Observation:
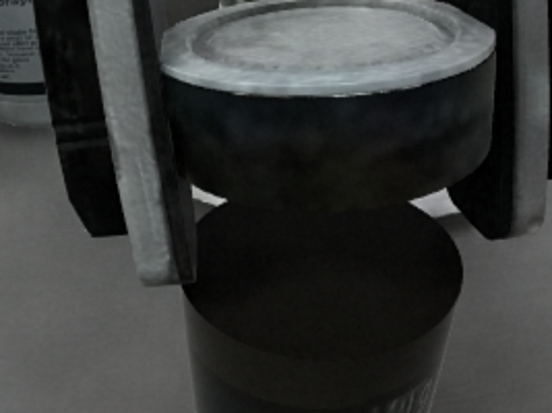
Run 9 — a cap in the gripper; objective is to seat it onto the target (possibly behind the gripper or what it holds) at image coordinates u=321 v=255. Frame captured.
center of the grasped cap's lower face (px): (328,128)
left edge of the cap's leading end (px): (170,133)
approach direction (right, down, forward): [0.03, 0.88, 0.48]
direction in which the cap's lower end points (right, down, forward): [0.09, 0.90, 0.42]
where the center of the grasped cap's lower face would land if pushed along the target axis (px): (321,254)
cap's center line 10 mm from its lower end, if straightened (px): (330,52)
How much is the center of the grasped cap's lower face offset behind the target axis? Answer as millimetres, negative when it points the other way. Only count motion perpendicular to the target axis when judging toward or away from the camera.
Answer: 0
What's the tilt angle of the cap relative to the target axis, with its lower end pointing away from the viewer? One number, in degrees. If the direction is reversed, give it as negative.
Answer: -3
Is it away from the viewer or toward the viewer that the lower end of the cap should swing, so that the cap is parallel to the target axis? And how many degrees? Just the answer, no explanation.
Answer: 3 deg away
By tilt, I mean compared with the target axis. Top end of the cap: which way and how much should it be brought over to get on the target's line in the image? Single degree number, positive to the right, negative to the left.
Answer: 4°
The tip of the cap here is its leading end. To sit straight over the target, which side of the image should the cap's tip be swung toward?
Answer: Left
